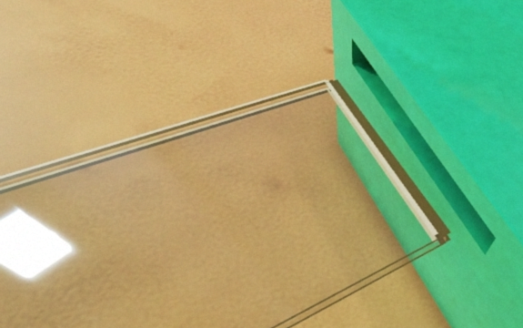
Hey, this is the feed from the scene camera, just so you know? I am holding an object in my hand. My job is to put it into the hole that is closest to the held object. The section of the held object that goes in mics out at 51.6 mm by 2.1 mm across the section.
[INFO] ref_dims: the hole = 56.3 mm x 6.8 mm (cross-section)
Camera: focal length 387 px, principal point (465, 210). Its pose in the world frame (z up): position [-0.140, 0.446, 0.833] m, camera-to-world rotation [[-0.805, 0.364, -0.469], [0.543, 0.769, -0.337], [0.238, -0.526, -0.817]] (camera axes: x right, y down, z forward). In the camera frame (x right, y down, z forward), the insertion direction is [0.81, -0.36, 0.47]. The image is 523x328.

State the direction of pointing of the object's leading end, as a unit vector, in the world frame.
[-0.99, 0.00, 0.11]
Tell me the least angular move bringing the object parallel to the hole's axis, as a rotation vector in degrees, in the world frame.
[0, -6, 0]
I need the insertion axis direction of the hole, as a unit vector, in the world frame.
[-1.00, 0.00, 0.00]
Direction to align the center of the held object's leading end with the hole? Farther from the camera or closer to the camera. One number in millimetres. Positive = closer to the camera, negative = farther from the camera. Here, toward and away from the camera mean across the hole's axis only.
0
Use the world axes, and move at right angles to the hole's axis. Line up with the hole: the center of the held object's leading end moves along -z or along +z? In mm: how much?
0 mm
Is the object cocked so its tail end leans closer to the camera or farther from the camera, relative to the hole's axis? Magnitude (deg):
farther, 5°
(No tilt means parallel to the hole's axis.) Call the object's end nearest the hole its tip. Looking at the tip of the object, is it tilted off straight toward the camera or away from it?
Toward
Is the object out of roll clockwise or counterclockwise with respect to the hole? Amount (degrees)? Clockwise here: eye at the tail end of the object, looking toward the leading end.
counterclockwise, 11°
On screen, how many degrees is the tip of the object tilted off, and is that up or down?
4°, up
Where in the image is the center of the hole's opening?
(412, 137)
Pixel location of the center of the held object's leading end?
(387, 145)
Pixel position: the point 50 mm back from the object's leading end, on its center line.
(88, 263)
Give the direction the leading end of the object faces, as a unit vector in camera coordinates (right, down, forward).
[0.83, -0.42, 0.38]
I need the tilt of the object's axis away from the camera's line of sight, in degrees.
74°
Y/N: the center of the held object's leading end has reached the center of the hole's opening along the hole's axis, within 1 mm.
no
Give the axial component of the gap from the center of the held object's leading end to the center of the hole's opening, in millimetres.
6 mm
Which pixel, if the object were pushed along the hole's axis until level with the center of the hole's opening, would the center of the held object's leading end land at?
(412, 137)
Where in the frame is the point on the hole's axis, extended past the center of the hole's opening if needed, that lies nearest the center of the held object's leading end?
(388, 145)
